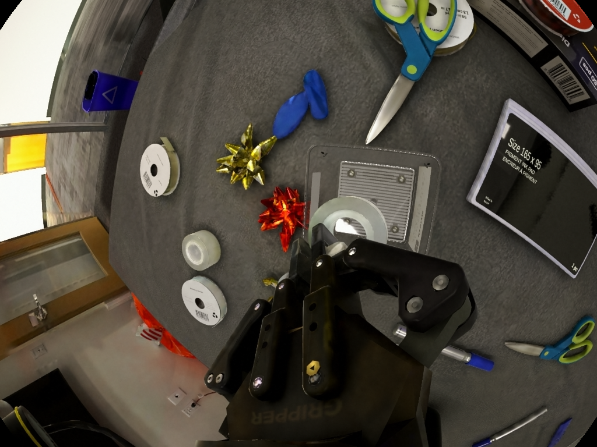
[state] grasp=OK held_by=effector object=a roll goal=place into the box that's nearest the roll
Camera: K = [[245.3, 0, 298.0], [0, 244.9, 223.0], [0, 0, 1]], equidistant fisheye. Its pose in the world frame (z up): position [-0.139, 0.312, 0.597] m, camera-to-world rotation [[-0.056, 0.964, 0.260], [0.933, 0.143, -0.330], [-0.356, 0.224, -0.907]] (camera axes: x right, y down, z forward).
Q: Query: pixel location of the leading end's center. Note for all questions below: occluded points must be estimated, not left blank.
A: (351, 232)
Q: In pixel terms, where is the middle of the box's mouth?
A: (367, 215)
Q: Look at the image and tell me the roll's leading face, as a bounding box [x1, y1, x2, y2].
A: [316, 196, 387, 267]
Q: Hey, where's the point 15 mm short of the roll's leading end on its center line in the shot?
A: (347, 236)
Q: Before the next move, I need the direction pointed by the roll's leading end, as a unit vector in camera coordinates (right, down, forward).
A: [0.37, -0.13, 0.92]
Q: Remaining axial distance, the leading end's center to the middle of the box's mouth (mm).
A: Hard to tell from nearly end-on: roughly 0 to 12 mm. A look from the side would settle it.
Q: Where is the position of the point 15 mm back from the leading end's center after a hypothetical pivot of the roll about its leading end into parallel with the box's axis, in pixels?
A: (347, 238)
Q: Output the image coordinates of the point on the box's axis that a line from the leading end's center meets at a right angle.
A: (366, 217)
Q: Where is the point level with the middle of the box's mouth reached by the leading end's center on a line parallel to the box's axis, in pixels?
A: (352, 230)
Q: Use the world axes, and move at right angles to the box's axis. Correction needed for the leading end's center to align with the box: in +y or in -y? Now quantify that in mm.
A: +y, 10 mm
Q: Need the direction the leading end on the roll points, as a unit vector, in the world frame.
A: [0.10, 0.02, -1.00]
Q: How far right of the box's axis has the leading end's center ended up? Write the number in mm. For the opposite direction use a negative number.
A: -10
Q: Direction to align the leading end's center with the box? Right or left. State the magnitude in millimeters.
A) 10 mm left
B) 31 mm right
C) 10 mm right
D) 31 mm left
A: C
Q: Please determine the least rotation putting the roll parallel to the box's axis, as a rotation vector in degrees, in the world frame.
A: [-1, 6, 0]
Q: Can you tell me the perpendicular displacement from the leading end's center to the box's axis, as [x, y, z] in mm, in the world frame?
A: [-12.8, 9.7, 0.0]
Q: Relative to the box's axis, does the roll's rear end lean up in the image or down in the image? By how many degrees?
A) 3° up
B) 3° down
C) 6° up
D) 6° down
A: C
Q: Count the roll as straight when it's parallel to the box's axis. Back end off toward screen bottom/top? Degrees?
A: Toward screen top, 6°
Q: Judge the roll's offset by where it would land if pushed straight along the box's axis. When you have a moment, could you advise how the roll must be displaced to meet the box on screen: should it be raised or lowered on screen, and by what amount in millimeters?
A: Raised, 12 mm
